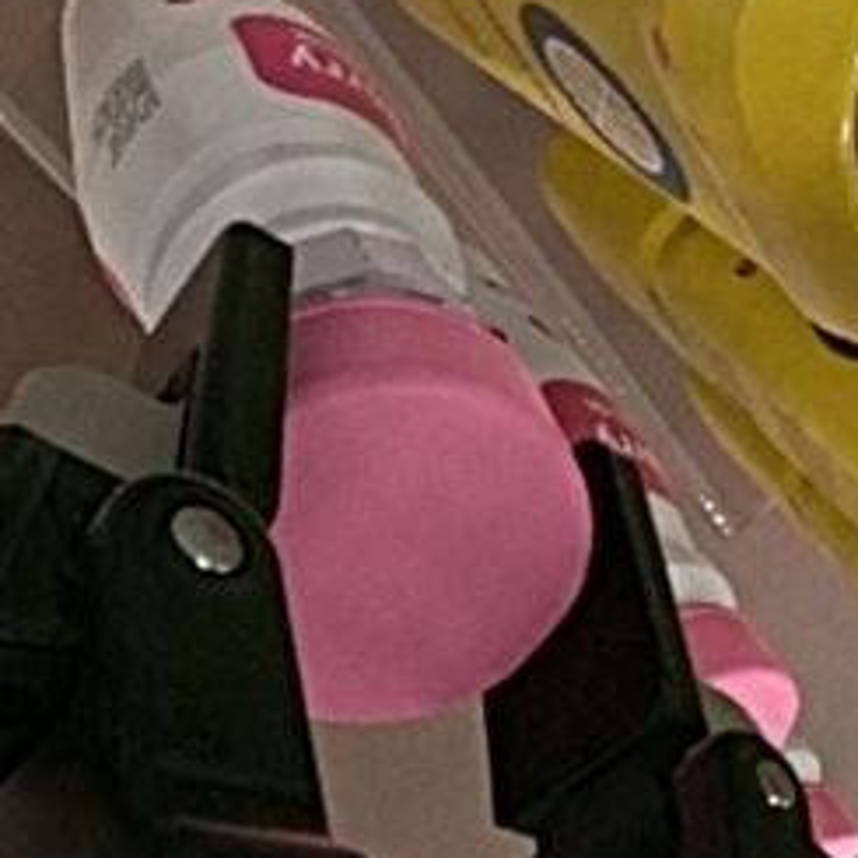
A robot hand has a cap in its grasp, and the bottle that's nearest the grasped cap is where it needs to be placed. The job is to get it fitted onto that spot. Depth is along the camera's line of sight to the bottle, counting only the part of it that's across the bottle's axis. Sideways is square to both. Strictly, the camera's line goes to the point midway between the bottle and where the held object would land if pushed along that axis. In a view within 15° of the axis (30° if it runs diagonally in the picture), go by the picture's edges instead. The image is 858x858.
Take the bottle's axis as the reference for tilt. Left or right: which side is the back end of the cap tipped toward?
Left

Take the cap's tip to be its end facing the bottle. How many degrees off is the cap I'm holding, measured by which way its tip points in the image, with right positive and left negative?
6.5°

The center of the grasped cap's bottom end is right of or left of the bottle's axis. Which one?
Left

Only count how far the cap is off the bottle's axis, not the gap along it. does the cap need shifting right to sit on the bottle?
yes

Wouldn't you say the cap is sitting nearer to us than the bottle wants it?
Yes

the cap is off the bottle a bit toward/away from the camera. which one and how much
toward, 1.4 mm

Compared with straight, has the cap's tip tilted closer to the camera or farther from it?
Farther from the camera.

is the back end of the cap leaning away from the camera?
no
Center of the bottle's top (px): (361, 406)
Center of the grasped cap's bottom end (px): (361, 465)
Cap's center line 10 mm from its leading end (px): (373, 517)
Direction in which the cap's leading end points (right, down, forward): [-0.12, -0.31, 0.94]
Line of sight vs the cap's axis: 30.8°
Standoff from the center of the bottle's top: 11.4 mm
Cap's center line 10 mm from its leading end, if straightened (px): (389, 523)
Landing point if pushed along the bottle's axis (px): (333, 409)
